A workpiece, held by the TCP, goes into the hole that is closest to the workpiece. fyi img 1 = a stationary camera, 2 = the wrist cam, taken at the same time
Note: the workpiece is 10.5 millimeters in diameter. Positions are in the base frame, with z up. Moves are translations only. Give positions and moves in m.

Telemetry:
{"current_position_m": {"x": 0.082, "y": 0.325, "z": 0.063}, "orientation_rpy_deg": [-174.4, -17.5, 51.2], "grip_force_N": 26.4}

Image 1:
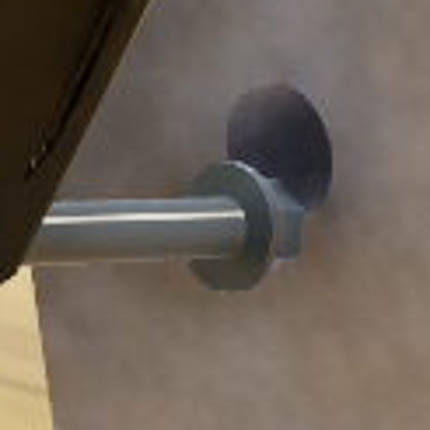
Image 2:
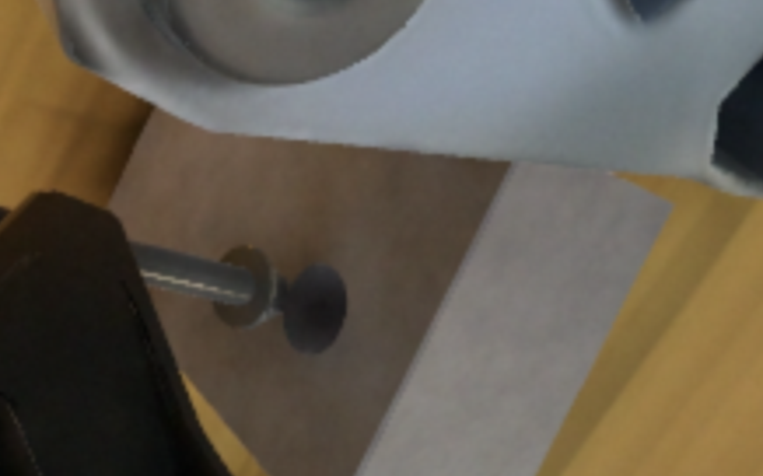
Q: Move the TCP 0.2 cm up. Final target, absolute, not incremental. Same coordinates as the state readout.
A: {"x": 0.082, "y": 0.325, "z": 0.065}
